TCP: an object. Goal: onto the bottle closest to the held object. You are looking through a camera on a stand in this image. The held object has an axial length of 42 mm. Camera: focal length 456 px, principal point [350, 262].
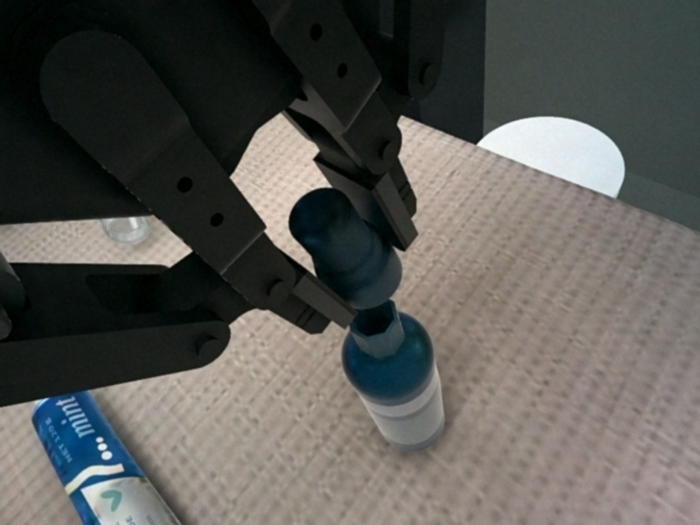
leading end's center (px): [367, 276]
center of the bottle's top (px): [372, 316]
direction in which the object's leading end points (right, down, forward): [0.36, 0.39, 0.84]
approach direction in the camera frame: [0.22, 0.55, 0.81]
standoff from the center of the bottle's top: 0.0177 m
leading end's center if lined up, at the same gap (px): [362, 291]
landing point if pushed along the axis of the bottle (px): [376, 301]
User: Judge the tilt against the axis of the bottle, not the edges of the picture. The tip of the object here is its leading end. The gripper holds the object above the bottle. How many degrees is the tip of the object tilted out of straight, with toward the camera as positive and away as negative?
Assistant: -6°
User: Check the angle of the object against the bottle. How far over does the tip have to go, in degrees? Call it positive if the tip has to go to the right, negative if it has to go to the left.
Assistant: -11°
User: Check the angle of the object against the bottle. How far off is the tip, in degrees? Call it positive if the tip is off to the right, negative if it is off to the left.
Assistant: +11°
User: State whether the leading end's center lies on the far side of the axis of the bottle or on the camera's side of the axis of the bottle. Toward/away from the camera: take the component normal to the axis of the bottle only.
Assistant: far side
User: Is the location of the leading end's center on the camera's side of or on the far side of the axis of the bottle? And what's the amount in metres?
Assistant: far side, 0.0051 m
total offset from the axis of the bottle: 0.0060 m
